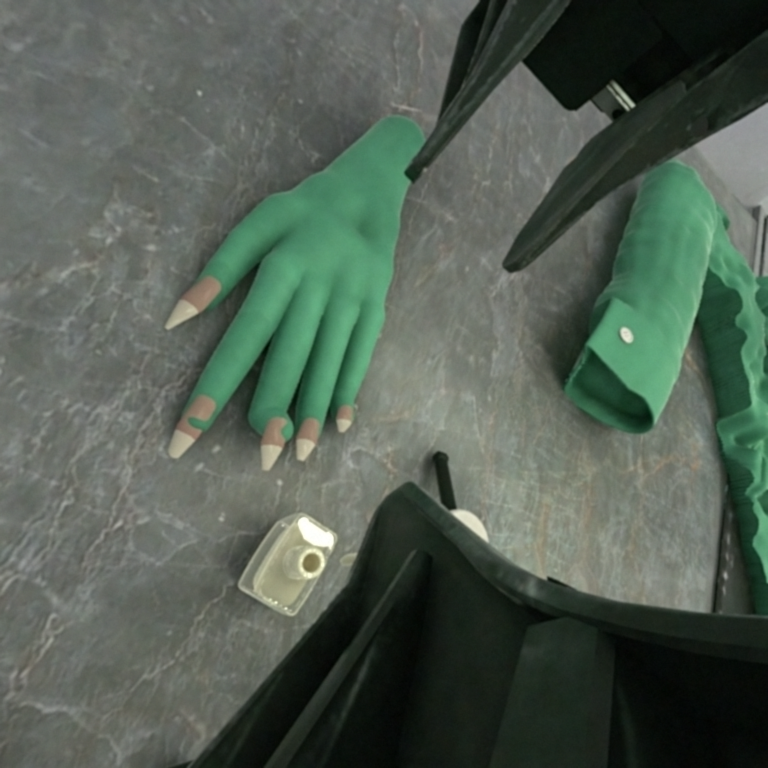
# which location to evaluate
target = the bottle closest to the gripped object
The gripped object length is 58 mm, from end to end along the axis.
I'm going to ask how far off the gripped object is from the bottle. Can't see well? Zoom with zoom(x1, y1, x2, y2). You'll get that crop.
zoom(260, 530, 360, 630)
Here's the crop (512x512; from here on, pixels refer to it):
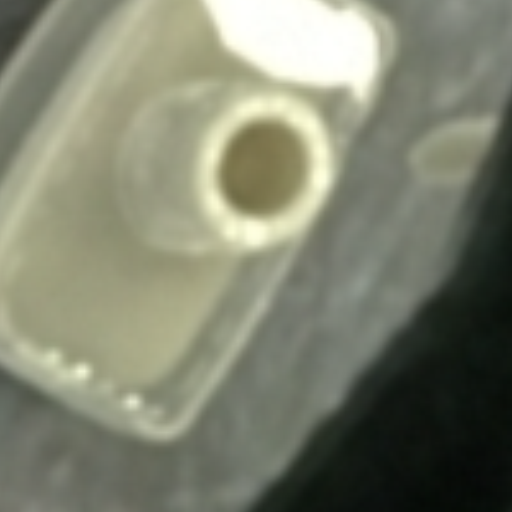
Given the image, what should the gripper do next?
Swing the gripped object's back end 3° down in the image and 3° closer to the camera, pivoting on its leading end. Move the gripped object 0.0018 m farther from the camera. Then slide it straight in.
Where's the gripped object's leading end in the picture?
(427, 156)
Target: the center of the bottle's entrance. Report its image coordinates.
(263, 167)
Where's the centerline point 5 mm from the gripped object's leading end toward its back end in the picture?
(466, 150)
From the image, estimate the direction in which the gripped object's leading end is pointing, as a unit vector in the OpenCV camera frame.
[-0.55, 0.34, 0.77]
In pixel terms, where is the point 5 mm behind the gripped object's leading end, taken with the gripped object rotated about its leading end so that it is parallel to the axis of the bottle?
(463, 155)
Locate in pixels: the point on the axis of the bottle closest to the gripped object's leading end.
(452, 166)
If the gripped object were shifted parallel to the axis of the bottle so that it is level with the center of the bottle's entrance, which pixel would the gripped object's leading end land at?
(240, 158)
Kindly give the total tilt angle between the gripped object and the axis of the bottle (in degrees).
5
